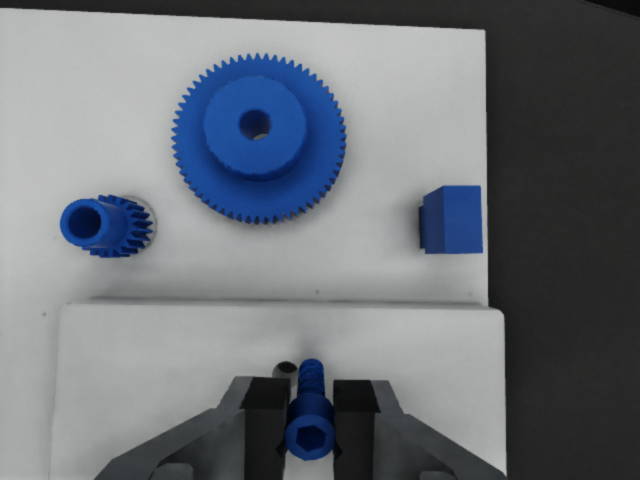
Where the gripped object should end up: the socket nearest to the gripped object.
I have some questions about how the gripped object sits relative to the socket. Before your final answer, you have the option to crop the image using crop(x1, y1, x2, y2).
crop(220, 310, 370, 460)
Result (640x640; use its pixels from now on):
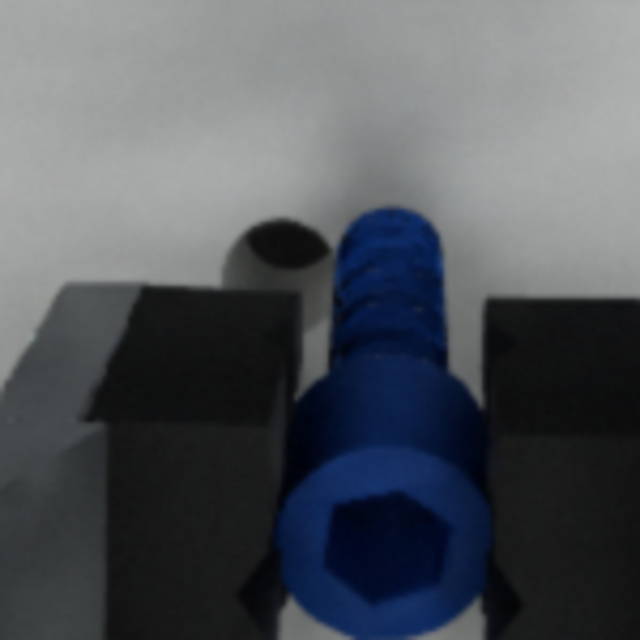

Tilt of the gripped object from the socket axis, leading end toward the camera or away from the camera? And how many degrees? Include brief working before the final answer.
Leading end at (389, 251)
20 mm back along its center line: (387, 439)
If it were straight, that would be at (391, 369)
The difference has a component of 74.7 px away from the camera
At about 16.7 px/mm, that's 74.7 / 16.7 = 4.5 mm
Its rear end leans asin(4.5 / 20) = 13° that way, so its leading end points toward the camera
Final answer: toward, 13 deg

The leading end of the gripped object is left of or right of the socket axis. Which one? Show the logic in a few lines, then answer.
Leading end at (389, 251), socket at (280, 279)
Gap along the axis ≈ 2.5 mm
Pushed straight in, it lands at (389, 239)
Its miss has a component of 104.4 px right
Scale that way ≈ 12.72 px/mm
Offset = 104.4 / 12.72 = 8.2 mm
Final answer: right

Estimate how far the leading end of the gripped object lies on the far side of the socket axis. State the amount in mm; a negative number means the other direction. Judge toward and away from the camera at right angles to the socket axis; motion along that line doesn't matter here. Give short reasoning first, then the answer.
Leading end at (389, 251), socket at (280, 279)
Gap along the axis ≈ 2.5 mm
Pushed straight in, it lands at (389, 239)
Its miss has a component of 48.5 px toward the camera
Scale that way ≈ 13.02 px/mm
Offset = 48.5 / 13.02 = 3.7 mm
Final answer: -3.7

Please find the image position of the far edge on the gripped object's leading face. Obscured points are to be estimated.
(384, 299)

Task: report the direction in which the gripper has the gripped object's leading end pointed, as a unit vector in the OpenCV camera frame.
[-0.02, -0.17, 0.99]

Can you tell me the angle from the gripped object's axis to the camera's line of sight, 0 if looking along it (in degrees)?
32 deg
